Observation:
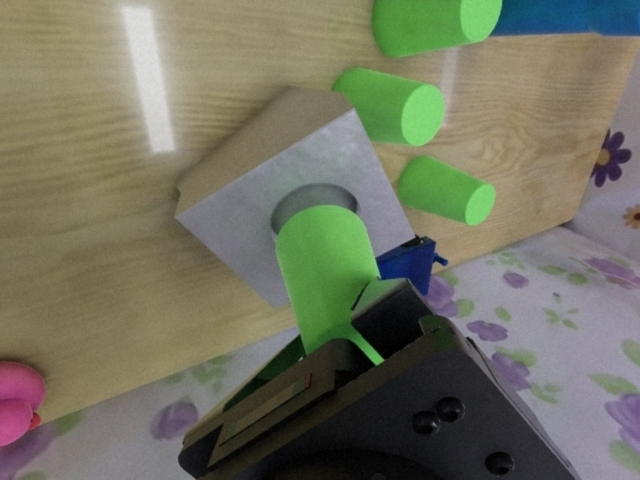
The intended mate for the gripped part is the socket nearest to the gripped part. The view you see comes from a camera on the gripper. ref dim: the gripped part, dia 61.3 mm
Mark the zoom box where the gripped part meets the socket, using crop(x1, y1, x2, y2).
crop(150, 140, 430, 420)
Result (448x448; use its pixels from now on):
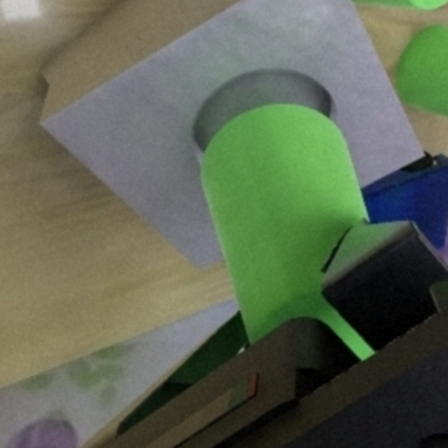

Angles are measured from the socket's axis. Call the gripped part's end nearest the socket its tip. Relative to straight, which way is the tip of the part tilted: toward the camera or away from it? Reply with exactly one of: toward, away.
away

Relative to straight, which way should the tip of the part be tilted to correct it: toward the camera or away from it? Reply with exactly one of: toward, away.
toward

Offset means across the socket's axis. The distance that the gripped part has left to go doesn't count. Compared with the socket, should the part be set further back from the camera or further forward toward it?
Further forward

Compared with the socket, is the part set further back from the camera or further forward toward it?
Further back

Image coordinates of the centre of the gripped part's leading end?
[275, 169]

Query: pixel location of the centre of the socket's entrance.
[266, 134]

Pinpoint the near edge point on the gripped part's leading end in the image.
[258, 107]

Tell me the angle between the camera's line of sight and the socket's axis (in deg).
37.3°

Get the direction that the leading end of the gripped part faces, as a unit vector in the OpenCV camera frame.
[-0.17, -0.56, 0.81]

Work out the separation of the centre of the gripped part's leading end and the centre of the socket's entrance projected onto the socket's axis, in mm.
21.2 mm

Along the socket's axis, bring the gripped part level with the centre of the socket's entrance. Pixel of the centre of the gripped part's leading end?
[267, 139]

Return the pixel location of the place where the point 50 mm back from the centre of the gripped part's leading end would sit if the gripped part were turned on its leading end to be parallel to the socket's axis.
[301, 262]
